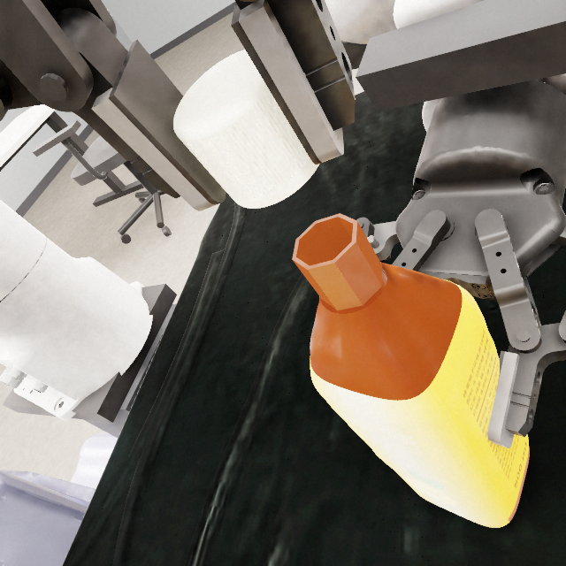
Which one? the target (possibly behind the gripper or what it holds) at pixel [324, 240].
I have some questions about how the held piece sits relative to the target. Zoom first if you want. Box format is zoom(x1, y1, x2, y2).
zoom(180, 10, 460, 290)
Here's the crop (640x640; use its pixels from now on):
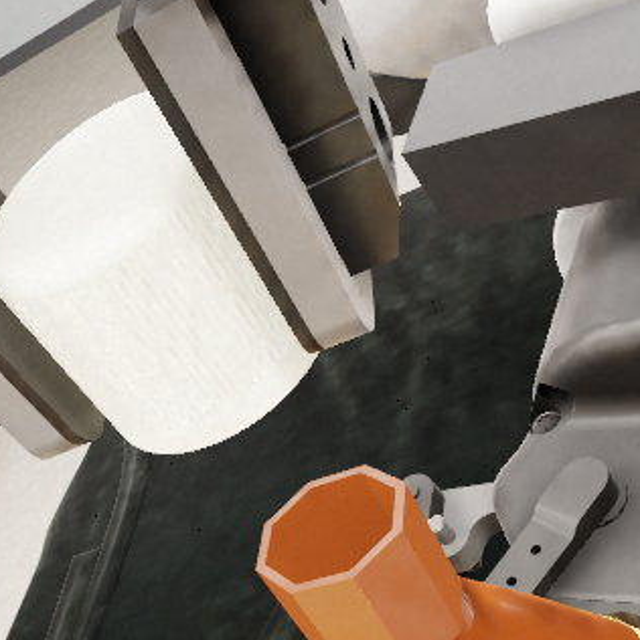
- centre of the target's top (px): (329, 526)
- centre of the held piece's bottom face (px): (217, 356)
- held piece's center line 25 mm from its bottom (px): (93, 183)
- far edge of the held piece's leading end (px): (182, 302)
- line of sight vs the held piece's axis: 57°
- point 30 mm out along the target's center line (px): (220, 356)
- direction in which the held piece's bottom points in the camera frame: [0.49, 0.50, 0.71]
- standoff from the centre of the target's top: 30.2 mm
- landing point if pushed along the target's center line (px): (328, 527)

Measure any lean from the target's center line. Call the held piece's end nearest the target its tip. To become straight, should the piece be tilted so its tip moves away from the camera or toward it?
It should be tilted so its tip moves toward the camera.
